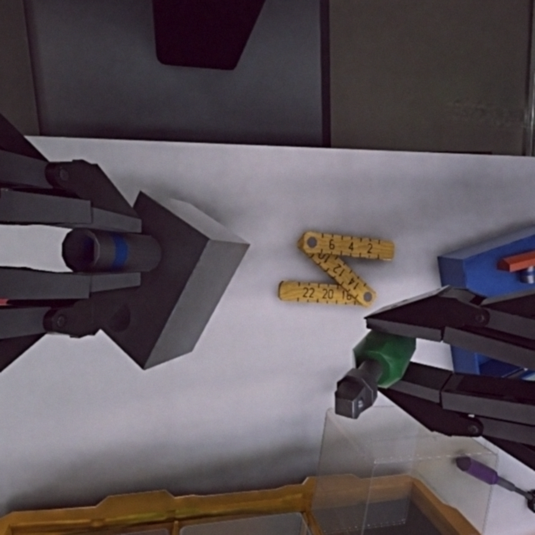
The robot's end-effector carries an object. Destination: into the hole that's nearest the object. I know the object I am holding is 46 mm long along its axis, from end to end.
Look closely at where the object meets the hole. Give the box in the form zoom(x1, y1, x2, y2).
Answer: zoom(40, 180, 200, 340)
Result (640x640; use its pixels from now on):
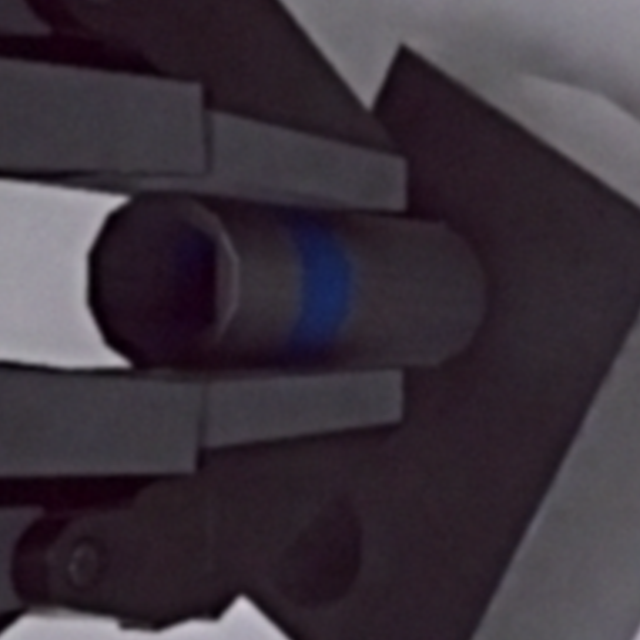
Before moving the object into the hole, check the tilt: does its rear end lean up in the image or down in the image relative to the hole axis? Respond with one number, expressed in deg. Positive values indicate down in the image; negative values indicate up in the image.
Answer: -0.4
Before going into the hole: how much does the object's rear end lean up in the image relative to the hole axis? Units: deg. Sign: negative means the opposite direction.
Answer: 0.4
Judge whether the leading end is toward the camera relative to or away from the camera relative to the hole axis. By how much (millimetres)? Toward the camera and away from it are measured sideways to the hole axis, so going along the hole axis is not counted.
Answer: Toward, 2.5 mm
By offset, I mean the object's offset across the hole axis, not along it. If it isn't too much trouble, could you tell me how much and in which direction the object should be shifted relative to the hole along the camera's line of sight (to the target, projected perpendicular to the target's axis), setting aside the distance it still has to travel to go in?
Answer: 2.5 mm away from the camera
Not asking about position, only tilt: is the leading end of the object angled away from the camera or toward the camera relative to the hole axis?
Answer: Away
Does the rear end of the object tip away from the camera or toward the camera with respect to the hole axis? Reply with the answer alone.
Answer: Toward
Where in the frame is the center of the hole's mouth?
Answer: (427, 294)
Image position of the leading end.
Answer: (424, 293)
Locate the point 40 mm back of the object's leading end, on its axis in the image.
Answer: (202, 283)
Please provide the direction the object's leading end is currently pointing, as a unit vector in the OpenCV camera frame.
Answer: [0.25, -0.01, 0.97]
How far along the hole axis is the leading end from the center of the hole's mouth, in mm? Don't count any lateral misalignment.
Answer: 3.2 mm
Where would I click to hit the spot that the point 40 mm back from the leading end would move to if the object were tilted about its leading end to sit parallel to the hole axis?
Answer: (157, 283)
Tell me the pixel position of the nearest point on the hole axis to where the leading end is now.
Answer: (410, 293)
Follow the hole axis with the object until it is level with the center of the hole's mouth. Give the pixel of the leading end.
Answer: (441, 294)
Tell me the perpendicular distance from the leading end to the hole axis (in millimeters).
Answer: 2.5 mm
